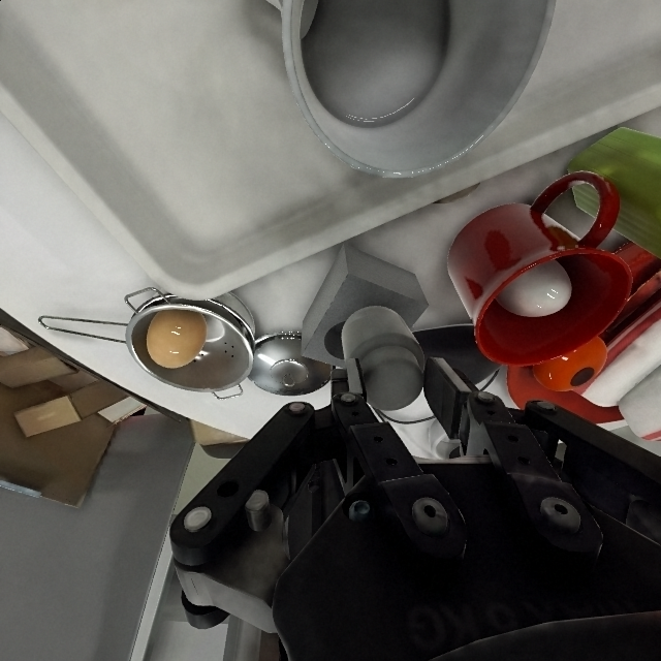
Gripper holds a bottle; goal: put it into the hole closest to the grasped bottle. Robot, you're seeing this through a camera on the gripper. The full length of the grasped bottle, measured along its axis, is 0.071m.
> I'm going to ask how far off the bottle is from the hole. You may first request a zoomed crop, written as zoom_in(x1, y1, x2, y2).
zoom_in(260, 170, 550, 460)
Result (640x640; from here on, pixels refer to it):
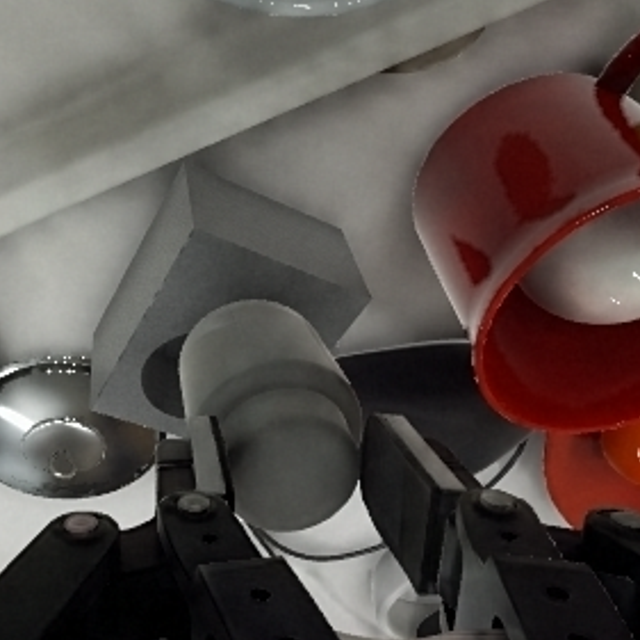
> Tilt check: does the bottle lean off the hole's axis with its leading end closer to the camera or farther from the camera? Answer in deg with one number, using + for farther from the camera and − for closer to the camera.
21
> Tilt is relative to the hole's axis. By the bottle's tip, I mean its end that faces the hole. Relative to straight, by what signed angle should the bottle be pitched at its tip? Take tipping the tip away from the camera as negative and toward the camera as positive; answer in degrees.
+21°
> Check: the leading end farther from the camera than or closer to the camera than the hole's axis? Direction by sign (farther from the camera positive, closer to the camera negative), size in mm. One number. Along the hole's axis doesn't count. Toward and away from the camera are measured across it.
-22
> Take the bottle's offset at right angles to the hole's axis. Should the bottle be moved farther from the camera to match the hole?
Yes
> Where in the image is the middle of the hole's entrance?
[204, 377]
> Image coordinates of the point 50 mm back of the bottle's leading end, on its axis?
[277, 431]
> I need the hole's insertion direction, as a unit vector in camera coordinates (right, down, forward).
[-0.04, -0.65, 0.76]
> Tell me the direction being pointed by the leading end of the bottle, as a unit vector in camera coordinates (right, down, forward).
[-0.01, -0.33, 0.94]
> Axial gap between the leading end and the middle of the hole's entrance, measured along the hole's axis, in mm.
21 mm
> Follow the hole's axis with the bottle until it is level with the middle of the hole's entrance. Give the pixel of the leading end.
[241, 321]
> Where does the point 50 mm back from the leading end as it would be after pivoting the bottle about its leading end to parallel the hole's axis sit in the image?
[275, 490]
